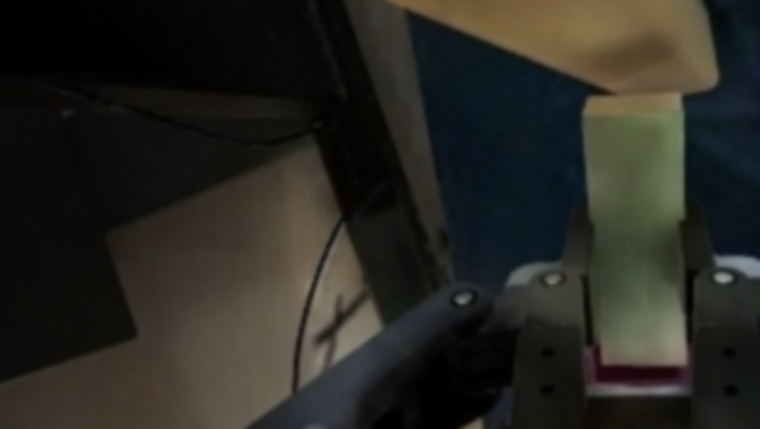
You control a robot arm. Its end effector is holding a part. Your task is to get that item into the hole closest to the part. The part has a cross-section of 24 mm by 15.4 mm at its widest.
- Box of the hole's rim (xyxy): [593, 341, 681, 382]
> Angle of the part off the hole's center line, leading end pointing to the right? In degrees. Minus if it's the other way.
0
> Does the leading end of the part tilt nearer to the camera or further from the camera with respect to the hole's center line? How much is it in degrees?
0 degrees
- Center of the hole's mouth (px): [635, 361]
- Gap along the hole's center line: 2.3 mm
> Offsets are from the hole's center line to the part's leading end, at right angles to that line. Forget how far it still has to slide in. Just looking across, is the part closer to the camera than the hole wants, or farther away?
farther away
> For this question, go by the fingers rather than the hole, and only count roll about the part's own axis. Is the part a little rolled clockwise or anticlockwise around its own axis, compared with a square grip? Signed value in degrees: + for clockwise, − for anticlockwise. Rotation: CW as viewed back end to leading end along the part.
2
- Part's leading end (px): [644, 349]
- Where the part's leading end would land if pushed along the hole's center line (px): [644, 355]
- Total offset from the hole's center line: 3.9 mm
